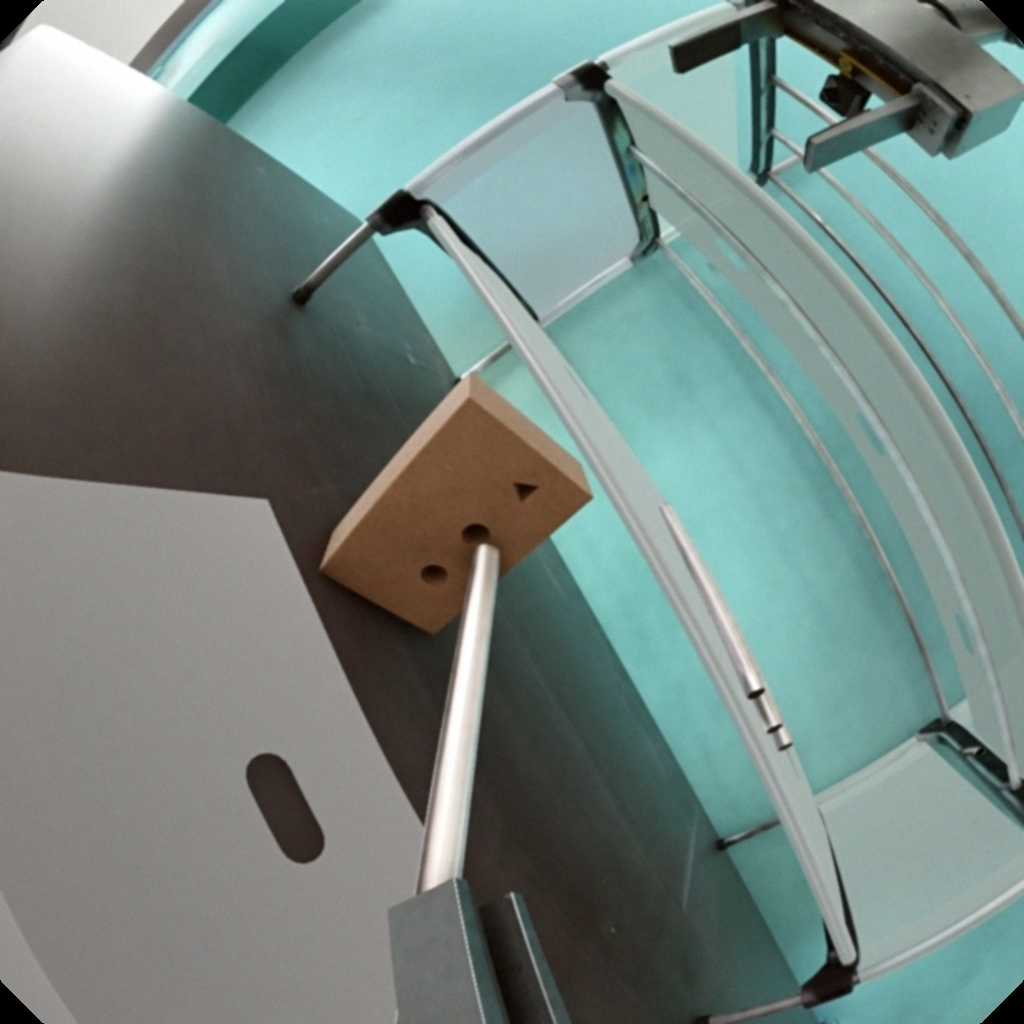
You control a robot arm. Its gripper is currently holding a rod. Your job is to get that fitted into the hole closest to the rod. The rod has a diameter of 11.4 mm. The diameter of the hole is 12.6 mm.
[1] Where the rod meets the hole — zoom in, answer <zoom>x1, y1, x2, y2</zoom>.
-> <zoom>420, 500, 540, 620</zoom>
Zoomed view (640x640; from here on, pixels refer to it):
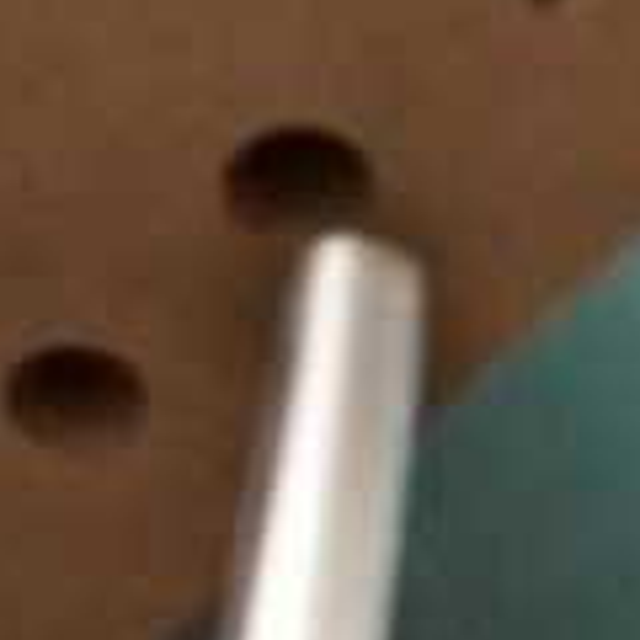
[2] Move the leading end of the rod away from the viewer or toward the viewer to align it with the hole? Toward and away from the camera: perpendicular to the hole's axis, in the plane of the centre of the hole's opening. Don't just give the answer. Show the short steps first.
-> Leading end at (357, 291), hole at (299, 190)
Gap along the axis ≈ 3.5 mm
Pushed straight in, it lands at (356, 264)
Its miss has a component of 74.4 px away from the viewer
Scale that way ≈ 9.67 px/mm
Offset = 74.4 / 9.67 = 7.7 mm
Final answer: Toward
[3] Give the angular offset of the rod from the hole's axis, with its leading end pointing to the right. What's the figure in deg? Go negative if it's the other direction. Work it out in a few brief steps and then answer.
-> Leading end at (357, 291)
30 mm back along its center line: (315, 561)
If it were straight, that would be at (367, 559)
The difference has a component of 52.1 px to the left
At about 13.94 px/mm, that's 52.1 / 13.94 = 3.7 mm
Its rear end leans asin(3.7 / 30) = 7° that way, so its leading end points to the right
Final answer: +7
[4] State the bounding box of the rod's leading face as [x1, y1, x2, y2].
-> [287, 237, 427, 344]
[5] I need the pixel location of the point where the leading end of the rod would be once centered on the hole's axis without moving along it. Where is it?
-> (299, 218)
